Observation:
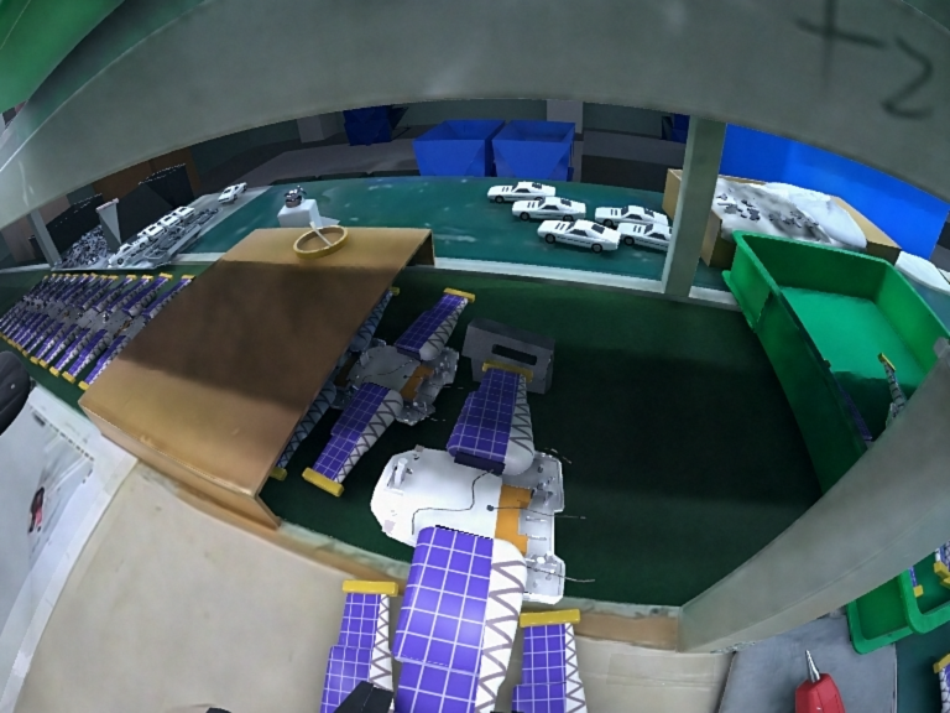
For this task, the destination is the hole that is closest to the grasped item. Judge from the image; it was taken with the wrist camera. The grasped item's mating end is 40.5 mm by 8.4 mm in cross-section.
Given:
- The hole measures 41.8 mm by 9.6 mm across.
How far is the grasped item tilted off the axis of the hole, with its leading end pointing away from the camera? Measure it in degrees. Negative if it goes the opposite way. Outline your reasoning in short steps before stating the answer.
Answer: If it were straight, the grasped item would be seen about 25° from end-on
It's seen about 28° from end-on
Its back end leans 28 - 25 = 3° away from the camera, so its leading end points towards the camera
Final answer: -3
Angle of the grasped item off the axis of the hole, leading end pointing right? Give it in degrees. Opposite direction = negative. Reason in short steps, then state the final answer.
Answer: Leading end at x=508, y=367
50 mm back along its center line: x=503, y=400
If it were straight, that would be at x=496, y=394
The difference has a component of 8.6 px right
At about 1.4 px/mm, that's 8.6 / 1.4 = 6.1 mm
Its back end leans asin(6.1 / 50) = 7° that way, so its leading end points left
Final answer: -7
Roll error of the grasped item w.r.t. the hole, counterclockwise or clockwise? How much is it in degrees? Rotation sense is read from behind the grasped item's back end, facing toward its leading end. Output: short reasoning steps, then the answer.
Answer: Across its leading end, its midline runs from x=484, y=361 to x=531, y=374
Matched to the hole, that would run from x=484, y=361 to x=532, y=373
So it's rolled about 1° clockwise
Final answer: Clockwise, 1 degree
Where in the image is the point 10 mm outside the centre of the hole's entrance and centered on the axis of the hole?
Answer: x=512, y=358
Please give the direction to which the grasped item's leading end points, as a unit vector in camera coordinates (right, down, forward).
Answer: [0.14, -0.44, 0.89]
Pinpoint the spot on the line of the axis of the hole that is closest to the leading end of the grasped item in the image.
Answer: x=507, y=369
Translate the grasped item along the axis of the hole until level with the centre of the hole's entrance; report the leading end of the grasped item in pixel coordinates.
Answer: x=514, y=353
